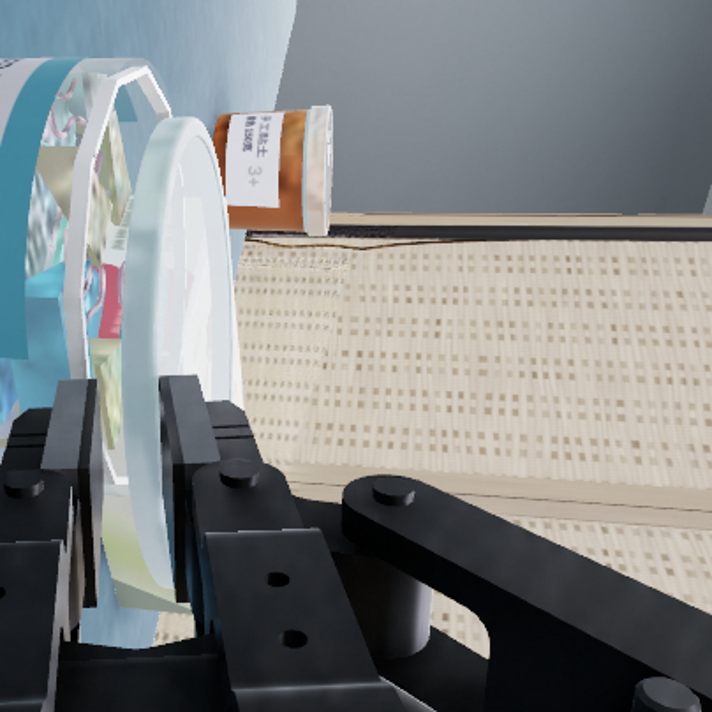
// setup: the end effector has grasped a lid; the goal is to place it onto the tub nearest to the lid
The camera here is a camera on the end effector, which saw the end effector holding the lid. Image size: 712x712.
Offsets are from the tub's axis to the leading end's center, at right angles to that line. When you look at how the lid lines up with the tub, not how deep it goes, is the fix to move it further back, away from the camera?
Yes
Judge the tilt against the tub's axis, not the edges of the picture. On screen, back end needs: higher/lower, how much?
Lower, 2°
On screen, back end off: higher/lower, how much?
Higher, 2°
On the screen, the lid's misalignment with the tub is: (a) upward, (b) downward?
(b) downward
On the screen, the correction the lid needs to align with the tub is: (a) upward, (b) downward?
(a) upward
